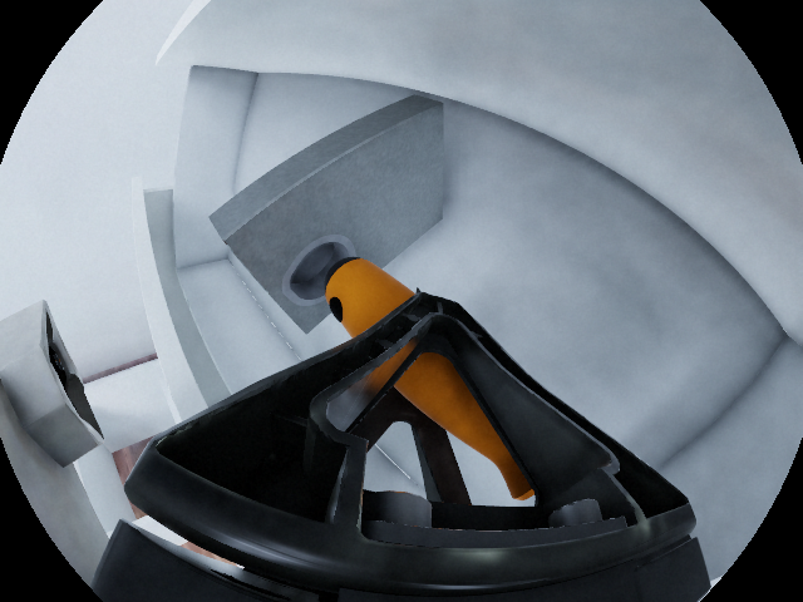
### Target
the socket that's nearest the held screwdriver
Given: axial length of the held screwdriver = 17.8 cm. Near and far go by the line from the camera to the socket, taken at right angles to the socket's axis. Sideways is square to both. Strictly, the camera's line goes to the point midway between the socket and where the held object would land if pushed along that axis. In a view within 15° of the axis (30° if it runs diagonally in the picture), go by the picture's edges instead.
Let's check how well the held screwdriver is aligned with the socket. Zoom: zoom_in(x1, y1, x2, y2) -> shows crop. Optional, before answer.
zoom_in(250, 120, 560, 430)
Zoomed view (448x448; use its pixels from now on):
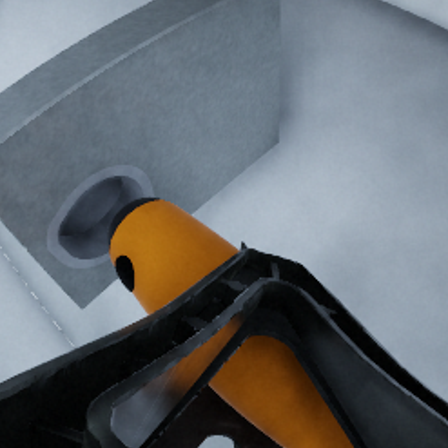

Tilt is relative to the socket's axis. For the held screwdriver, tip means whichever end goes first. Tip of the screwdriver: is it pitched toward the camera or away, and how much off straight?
Away, 7°

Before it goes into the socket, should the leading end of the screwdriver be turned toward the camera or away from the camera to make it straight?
toward

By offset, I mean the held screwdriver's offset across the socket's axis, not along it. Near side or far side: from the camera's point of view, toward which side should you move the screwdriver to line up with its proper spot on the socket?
Far side

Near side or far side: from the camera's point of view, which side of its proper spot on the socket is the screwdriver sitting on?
Near side
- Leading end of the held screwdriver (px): [134, 225]
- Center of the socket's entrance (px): [104, 219]
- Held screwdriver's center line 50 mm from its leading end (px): [265, 354]
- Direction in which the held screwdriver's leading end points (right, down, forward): [-0.64, -0.57, 0.51]
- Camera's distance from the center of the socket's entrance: 12.3 cm
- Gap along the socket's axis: 11.9 mm
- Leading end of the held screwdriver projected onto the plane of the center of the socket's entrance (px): [109, 202]
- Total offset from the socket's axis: 5.8 mm
